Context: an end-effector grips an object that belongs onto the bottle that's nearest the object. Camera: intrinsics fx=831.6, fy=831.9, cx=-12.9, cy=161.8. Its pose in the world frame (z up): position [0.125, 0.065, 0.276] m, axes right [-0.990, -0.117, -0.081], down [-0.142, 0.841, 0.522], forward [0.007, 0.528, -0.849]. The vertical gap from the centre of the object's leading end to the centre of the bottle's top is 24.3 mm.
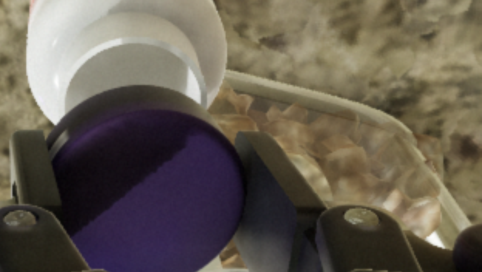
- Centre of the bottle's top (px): (131, 105)
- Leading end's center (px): (130, 173)
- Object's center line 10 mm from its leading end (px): (141, 196)
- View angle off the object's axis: 31°
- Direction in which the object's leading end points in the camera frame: [-0.05, -0.46, 0.89]
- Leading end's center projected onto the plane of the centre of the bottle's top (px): (123, 117)
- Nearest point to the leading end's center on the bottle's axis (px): (139, 160)

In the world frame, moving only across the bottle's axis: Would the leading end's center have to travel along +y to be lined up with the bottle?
No

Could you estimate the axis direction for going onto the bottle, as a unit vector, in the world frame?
[0.00, 0.00, -1.00]

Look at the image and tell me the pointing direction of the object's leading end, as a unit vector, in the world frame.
[0.13, 0.09, -0.99]

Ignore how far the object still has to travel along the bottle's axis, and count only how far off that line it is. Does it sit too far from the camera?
Yes.

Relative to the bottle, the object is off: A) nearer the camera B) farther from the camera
B

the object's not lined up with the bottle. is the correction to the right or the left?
to the right

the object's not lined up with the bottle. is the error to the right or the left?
to the left

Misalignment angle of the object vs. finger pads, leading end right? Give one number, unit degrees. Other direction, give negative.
-3

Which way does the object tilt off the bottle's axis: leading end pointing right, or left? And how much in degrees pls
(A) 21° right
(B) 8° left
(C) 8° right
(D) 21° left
B

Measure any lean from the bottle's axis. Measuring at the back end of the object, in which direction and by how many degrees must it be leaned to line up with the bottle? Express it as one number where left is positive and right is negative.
+8°

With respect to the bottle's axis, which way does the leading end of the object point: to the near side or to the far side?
Far side
